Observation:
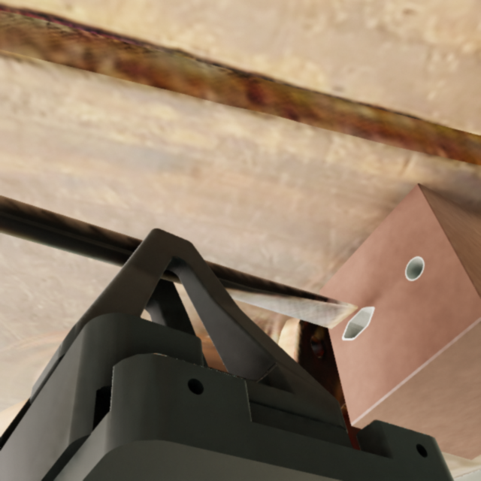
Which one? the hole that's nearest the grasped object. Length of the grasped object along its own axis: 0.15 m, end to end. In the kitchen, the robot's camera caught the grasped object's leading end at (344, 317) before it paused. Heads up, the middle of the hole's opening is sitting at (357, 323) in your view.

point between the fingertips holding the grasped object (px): (160, 253)
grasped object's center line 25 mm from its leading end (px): (295, 302)
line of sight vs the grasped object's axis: 48°
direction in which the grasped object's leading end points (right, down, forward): [0.83, 0.29, 0.48]
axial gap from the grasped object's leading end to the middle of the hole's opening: 7.3 mm
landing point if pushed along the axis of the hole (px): (358, 323)
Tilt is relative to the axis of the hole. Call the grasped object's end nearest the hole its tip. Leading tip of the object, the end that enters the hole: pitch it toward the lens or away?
Toward the lens
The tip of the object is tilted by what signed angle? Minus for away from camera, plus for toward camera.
-7°
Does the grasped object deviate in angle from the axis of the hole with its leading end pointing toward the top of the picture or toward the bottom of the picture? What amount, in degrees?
3° up
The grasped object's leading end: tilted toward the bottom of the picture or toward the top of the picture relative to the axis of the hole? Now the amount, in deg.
3° up
